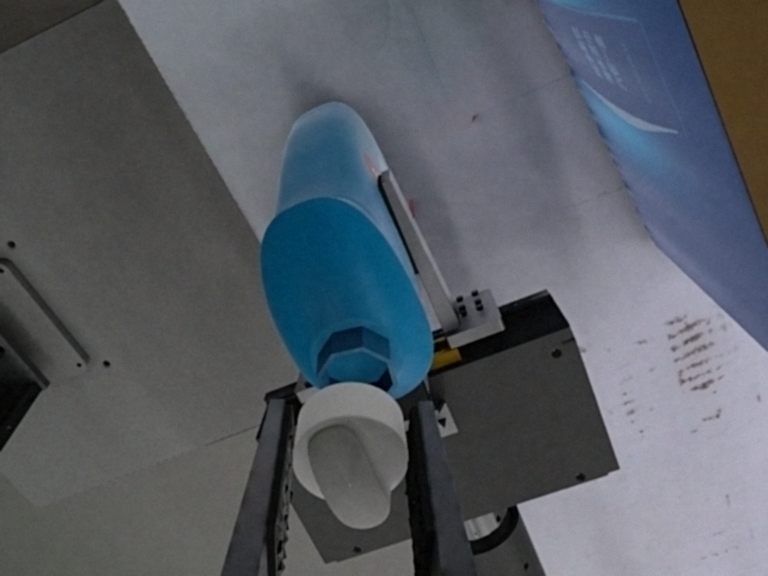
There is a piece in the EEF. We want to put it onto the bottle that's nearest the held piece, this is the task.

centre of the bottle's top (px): (357, 380)
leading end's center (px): (350, 424)
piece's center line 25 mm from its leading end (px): (350, 487)
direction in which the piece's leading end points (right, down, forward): [-0.04, -0.48, 0.88]
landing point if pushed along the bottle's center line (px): (350, 385)
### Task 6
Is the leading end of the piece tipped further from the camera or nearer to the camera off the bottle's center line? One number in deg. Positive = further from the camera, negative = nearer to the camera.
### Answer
0
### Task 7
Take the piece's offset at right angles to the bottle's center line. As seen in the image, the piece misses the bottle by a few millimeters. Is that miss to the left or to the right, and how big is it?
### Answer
To the left, 2.1 mm
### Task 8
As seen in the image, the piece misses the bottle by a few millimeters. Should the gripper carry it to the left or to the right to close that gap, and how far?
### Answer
To the right, 2.1 mm
